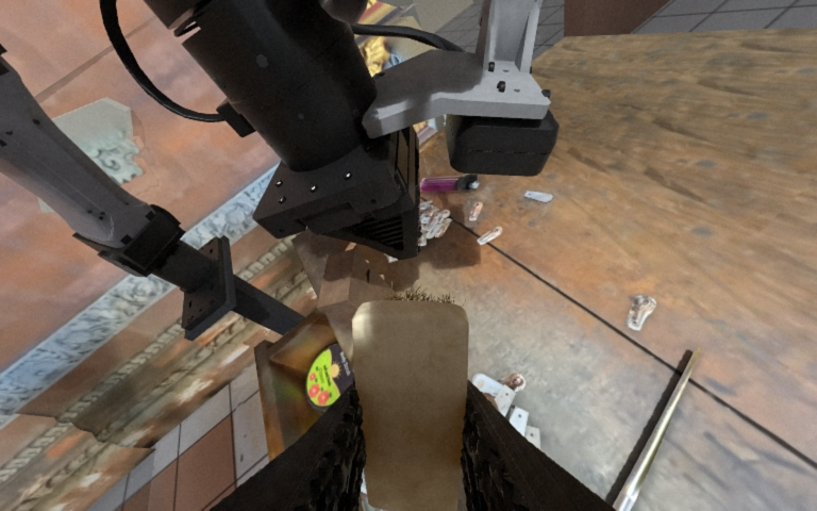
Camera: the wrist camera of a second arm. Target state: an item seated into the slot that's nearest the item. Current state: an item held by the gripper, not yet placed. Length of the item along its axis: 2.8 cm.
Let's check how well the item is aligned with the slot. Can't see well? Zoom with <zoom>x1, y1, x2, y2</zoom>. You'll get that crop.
<zoom>320, 220, 430, 330</zoom>
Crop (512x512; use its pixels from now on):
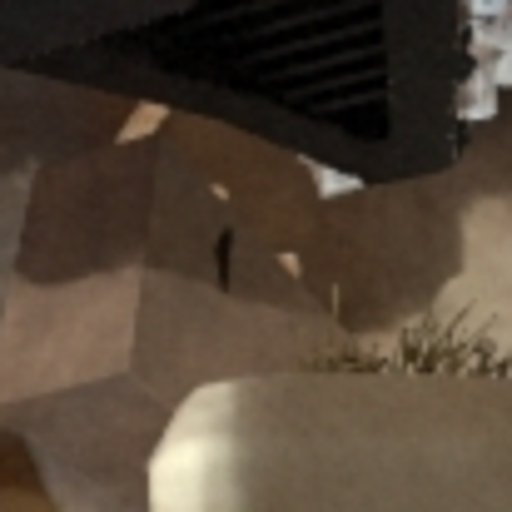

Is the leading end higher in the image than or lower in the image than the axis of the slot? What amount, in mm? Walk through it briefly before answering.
Leading end at (322, 177), slot at (222, 255)
Gap along the axis ≈ 24.4 mm
Pushed straight in, it lands at (197, 213)
Its miss has a component of 46.8 px toward the top of the picture
Scale that way ≈ 5.65 px/mm
Offset = 46.8 / 5.65 = 8.3 mm
=> higher, 8.3 mm

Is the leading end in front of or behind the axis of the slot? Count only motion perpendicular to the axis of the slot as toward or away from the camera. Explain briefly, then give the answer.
Leading end at (322, 177), slot at (222, 255)
Gap along the axis ≈ 24.4 mm
Pushed straight in, it lands at (197, 213)
Its miss has a component of 12.8 px toward the viewer
Scale that way ≈ 2.61 px/mm
Offset = 12.8 / 2.61 = 4.9 mm
=> in front
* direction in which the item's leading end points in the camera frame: [-0.88, 0.31, 0.36]
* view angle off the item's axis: 65 degrees
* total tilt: 5 degrees
